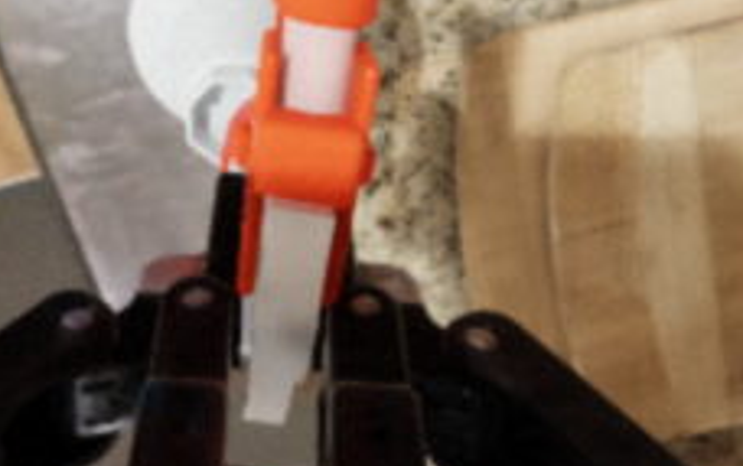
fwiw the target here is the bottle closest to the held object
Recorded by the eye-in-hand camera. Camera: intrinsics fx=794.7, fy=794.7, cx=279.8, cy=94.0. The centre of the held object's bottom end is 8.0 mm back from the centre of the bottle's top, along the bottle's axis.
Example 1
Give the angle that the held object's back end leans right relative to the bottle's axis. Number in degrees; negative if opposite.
-2

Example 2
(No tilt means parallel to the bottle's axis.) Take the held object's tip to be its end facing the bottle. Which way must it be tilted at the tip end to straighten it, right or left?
left

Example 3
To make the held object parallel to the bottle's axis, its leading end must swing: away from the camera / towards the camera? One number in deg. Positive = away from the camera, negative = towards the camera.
0

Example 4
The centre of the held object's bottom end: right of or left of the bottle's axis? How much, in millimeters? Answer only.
14.4 mm right

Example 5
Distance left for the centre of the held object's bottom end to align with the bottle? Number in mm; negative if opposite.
14.4

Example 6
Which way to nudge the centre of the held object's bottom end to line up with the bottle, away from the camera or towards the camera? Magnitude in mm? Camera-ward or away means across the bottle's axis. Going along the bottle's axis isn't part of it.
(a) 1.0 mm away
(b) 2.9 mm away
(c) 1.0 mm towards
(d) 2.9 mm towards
d

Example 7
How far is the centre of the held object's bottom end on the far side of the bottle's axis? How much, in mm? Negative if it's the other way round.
2.9
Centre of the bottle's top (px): x=233, y=122
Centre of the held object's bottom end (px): x=287, y=145
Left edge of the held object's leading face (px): x=224, y=143
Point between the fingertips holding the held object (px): x=282, y=211
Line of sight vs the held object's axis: 25 degrees
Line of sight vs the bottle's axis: 23 degrees
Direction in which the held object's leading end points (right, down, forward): [0.02, -0.36, 0.93]
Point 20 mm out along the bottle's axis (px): x=230, y=154
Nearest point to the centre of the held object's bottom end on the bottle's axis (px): x=232, y=134
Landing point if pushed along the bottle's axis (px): x=286, y=133
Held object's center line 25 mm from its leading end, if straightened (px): x=289, y=189
